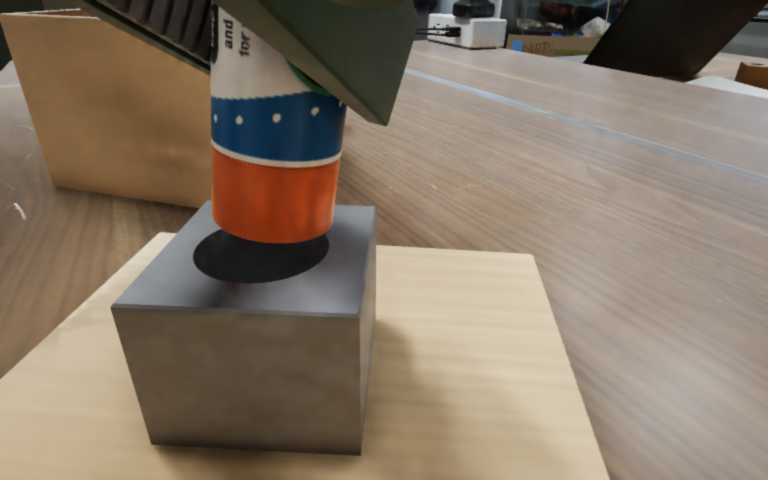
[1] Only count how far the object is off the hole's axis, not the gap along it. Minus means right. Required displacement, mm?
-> 3.2 mm
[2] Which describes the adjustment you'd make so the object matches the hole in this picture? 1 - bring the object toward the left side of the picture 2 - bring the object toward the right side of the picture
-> 1
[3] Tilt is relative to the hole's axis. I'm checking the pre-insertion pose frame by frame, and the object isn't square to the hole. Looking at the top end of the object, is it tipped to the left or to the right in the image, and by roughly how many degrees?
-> To the right, about 8.0°
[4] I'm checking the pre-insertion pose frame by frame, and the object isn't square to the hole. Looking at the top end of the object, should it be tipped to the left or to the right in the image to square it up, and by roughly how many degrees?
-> To the left, about 8.0°
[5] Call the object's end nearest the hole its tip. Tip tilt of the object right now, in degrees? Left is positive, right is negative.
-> +8.0°
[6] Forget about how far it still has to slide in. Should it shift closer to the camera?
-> Yes
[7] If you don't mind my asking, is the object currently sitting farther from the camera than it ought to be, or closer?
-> farther
